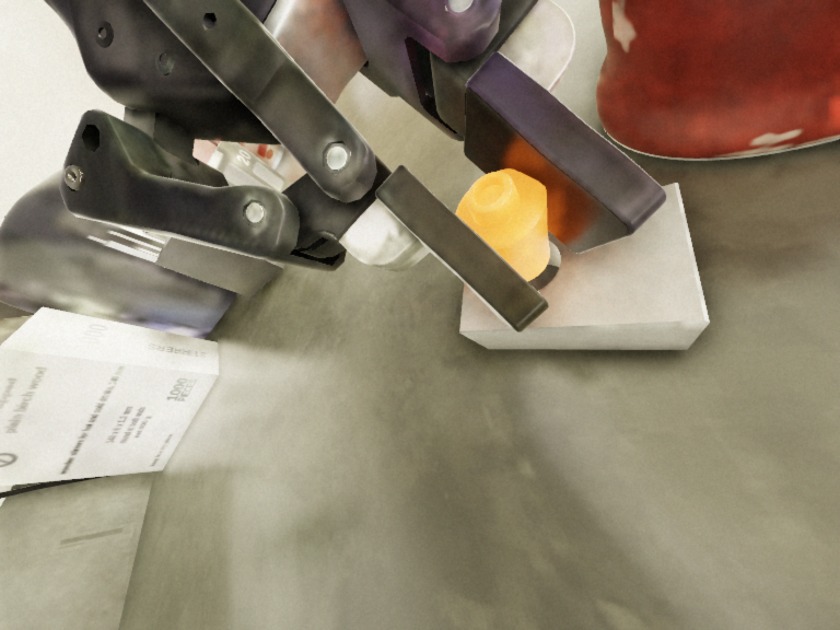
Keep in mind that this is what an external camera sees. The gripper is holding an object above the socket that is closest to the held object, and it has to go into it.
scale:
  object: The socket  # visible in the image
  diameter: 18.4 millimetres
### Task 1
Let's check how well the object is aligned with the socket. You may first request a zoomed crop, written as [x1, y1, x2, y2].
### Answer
[410, 120, 590, 300]
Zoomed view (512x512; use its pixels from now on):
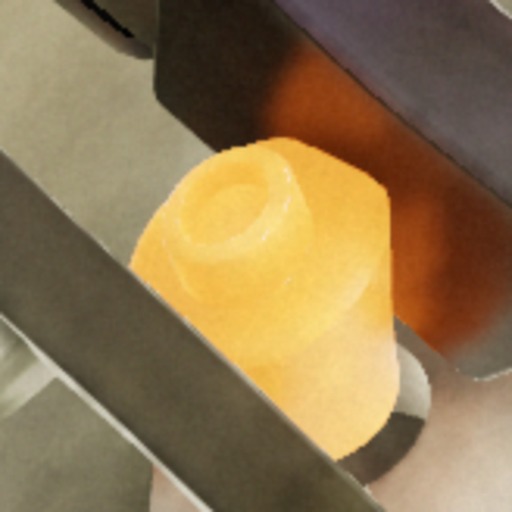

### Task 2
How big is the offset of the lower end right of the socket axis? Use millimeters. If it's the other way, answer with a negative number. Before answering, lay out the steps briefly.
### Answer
Lower end at [309, 391], socket at [327, 415]
Gap along the axis ≈ 4.8 mm
Pushed straight in, it lands at [324, 415]
Its miss has a component of 2.6 px left
Scale that way ≈ 10.78 px/mm
Offset = 2.6 / 10.78 = 0.2 mm
Answer: -0.2

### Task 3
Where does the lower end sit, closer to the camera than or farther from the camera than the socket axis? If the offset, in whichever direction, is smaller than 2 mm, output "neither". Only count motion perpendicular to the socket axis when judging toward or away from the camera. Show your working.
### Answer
Lower end at [309, 391], socket at [327, 415]
Gap along the axis ≈ 4.8 mm
Pushed straight in, it lands at [324, 415]
Its miss has a component of 1.7 px farther from the camera
Scale that way ≈ 8.15 px/mm
Offset = 1.7 / 8.15 = 0.2 mm
Answer: neither

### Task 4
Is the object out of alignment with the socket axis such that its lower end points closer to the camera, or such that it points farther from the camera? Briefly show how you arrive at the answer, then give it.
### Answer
If it were straight, the object would be seen about 36° from end-on
It's seen about 29° from end-on
Its top leans 36 - 29 = 7° closer to the camera, so its lower end points farther from the camera
Answer: Farther

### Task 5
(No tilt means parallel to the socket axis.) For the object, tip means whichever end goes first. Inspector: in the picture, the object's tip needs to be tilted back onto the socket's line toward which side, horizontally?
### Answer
Right

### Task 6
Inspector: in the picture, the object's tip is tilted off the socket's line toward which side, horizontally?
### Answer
Left

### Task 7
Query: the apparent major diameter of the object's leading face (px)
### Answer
177 px

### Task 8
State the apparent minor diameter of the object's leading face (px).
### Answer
141 px

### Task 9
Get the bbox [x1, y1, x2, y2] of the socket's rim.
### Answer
[240, 334, 430, 498]

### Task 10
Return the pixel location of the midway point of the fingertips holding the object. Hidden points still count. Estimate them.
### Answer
[451, 445]

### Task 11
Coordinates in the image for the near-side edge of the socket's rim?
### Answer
[370, 483]

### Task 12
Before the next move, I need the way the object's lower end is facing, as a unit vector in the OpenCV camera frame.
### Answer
[0.53, 0.24, 0.81]
